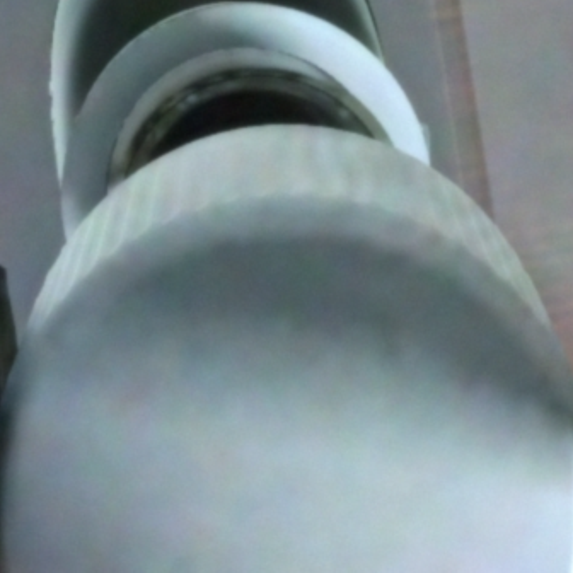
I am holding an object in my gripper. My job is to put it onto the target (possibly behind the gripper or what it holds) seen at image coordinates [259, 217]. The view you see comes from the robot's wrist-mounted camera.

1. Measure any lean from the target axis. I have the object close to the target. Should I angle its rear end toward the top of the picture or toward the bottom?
Top

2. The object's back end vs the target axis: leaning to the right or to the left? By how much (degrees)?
4° left

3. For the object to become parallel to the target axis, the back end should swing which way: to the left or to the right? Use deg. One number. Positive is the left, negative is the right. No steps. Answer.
-4

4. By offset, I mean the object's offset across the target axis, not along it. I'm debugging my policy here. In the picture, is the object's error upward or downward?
Downward

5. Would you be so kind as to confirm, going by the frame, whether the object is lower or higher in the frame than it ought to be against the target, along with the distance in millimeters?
Lower, 6 mm

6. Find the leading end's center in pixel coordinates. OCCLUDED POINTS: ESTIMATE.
(287, 388)

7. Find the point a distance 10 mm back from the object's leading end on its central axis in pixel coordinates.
(290, 461)

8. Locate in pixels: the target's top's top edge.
(258, 59)

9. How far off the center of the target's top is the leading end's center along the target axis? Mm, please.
Can't tell exactly from nearly end-on: roughly 15 to 29 mm. A side view would help.

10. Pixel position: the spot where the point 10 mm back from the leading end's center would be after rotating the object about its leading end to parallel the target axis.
(303, 436)

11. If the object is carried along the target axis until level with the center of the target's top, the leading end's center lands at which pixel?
(259, 302)
